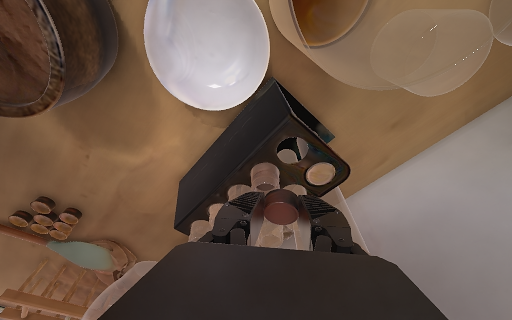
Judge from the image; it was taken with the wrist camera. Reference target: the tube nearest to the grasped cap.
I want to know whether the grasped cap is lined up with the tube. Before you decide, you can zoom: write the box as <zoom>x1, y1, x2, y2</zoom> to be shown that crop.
<zoom>220, 150, 330, 260</zoom>
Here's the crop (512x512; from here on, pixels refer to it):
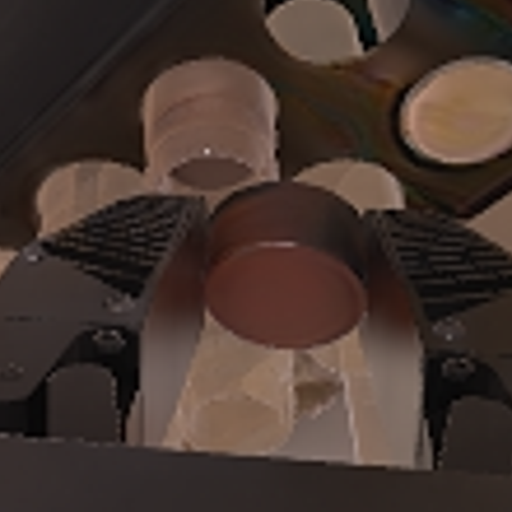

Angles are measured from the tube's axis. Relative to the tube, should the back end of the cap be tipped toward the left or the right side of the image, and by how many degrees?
Toward the right side, 7.6 degrees

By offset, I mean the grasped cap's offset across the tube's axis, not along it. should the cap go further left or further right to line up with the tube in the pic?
further left

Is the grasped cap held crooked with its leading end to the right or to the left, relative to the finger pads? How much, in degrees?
Right, 1.0°

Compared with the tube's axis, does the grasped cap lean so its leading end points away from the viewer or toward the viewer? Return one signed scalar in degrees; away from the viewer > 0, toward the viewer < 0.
-2.1
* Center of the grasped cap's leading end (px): (287,237)
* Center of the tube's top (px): (212,197)
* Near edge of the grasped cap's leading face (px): (284,178)
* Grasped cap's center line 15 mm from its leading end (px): (283,301)
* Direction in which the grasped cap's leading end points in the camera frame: [0.14, -0.60, 0.79]
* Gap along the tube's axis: 15.1 mm
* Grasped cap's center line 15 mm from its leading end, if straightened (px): (294,299)
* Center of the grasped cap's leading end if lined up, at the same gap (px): (214,252)
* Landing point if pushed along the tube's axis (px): (280,183)
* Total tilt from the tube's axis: 7.9°
